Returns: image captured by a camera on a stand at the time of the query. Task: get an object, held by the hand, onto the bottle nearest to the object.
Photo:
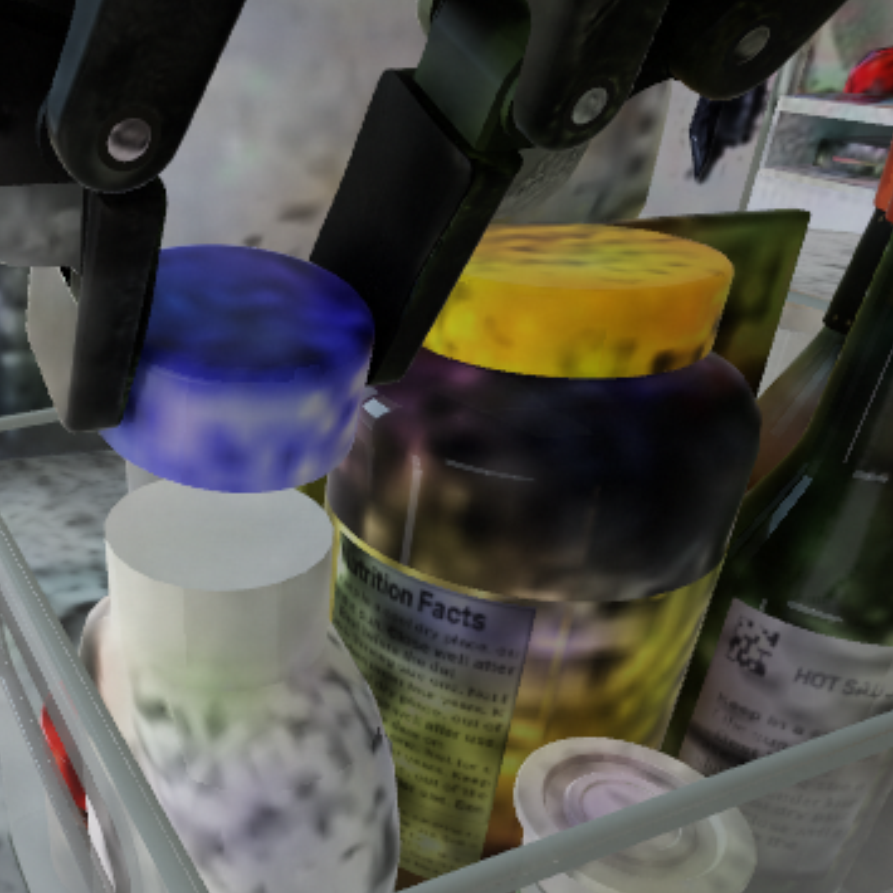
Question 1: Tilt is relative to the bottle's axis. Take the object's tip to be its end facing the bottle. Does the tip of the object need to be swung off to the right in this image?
Yes.
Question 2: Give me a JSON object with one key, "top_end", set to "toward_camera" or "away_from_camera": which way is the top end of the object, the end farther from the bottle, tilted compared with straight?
{"top_end": "toward_camera"}
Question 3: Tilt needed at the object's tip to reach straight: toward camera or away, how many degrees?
Toward, 9.1°
